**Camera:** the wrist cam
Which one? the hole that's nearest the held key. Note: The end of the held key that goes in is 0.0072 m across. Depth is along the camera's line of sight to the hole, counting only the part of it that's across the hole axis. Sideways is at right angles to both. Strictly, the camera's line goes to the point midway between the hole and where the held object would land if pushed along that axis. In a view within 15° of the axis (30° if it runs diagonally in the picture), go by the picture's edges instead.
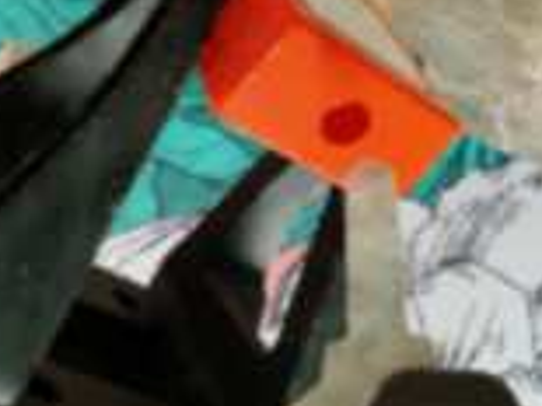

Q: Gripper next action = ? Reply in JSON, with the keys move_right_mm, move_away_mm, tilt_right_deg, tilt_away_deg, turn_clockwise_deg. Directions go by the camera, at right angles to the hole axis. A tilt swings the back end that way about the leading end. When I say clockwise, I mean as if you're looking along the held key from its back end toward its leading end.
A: {"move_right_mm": -0.3, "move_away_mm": -0.3, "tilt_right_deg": 18, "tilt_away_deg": -1, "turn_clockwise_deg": 0}
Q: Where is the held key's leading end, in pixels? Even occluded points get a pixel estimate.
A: (369, 163)
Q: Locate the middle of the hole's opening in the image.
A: (345, 123)
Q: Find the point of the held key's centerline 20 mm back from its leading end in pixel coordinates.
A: (375, 278)
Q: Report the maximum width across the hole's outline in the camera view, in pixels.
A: 54
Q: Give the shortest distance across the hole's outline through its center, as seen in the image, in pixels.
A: 42
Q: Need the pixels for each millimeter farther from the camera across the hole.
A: 5.0
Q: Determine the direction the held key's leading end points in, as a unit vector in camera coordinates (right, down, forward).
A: [-0.01, -0.57, 0.82]
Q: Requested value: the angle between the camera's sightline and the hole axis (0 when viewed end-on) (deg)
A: 39.5
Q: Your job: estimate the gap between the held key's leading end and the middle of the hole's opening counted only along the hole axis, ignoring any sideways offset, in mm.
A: 10.3
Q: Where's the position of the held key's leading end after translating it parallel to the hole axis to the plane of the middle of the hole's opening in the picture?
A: (348, 123)
